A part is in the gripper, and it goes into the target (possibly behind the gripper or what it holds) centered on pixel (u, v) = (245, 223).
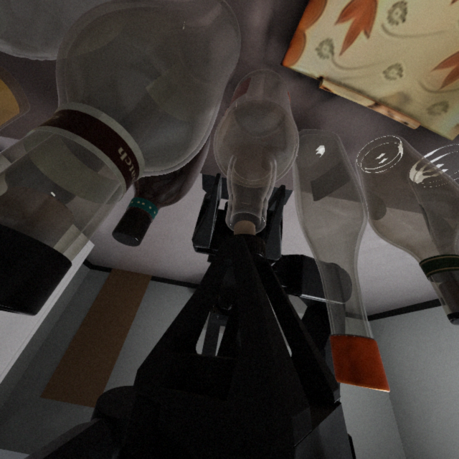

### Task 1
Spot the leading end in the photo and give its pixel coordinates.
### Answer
[244, 226]

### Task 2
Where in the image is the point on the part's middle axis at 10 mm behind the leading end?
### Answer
[244, 237]

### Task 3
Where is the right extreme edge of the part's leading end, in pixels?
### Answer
[255, 226]

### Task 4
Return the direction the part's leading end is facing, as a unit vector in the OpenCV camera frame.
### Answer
[0.06, -0.83, 0.55]

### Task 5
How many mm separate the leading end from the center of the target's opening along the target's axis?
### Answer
3 mm

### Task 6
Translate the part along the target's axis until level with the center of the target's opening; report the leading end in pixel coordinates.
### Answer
[245, 223]

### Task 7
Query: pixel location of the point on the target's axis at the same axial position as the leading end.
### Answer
[244, 226]

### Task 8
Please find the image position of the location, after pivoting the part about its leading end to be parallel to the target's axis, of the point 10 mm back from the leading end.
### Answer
[243, 237]

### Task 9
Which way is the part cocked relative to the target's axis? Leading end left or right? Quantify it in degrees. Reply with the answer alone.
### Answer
5° left

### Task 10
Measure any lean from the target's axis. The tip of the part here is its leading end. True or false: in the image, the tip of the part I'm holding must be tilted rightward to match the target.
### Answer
True

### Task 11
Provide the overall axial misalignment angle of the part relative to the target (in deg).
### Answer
6

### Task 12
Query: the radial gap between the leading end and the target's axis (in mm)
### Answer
0
